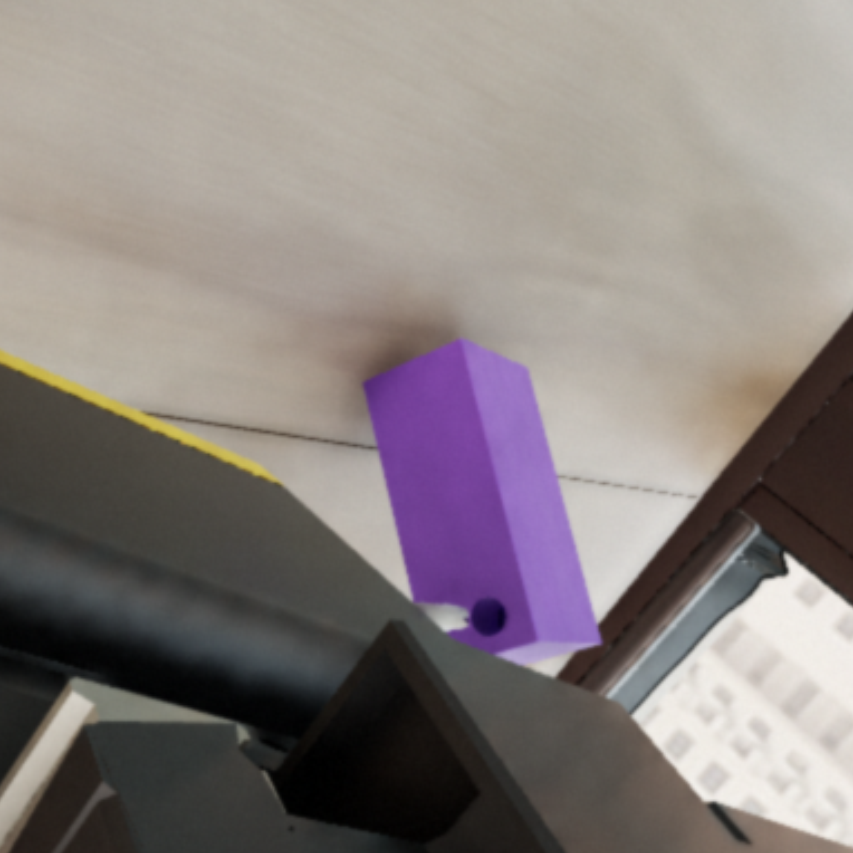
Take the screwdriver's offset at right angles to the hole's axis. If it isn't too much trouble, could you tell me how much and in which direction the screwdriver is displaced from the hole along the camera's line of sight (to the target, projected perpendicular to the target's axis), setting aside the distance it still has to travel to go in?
1.5 mm toward the camera

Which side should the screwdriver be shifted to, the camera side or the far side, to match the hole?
The far side, 1.5 mm.
